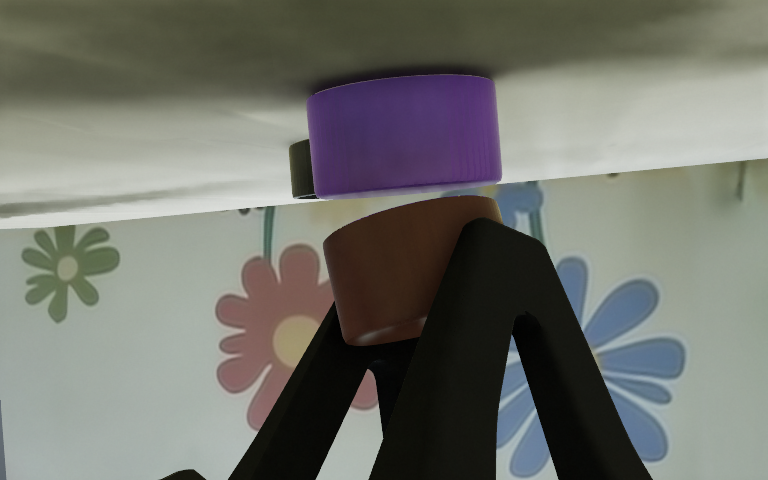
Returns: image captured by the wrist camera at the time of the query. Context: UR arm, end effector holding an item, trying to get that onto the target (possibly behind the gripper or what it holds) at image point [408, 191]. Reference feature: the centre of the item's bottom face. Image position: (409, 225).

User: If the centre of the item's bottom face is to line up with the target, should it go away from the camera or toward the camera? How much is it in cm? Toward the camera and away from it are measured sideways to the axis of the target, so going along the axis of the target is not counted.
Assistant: Unclear from this view: probably between 0.60 cm toward and 1.30 cm away. A closer look or another angle would help.

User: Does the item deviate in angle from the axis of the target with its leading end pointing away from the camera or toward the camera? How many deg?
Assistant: away, 13 deg

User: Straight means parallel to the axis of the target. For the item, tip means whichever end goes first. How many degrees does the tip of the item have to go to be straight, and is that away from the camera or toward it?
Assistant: 13°, toward the camera

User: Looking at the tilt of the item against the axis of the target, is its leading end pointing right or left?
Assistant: left

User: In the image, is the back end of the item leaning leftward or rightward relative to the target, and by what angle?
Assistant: Rightward, 9°
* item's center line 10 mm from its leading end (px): (424, 284)
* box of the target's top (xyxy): [317, 182, 502, 200]
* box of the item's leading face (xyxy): [321, 194, 497, 252]
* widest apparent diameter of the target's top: 186 px
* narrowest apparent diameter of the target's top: 7 px
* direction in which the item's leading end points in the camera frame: [-0.23, -0.95, 0.21]
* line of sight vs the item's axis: 77 deg
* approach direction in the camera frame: [-0.09, -1.00, -0.02]
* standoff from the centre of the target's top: 0.57 cm
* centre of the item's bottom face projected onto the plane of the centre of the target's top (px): (406, 191)
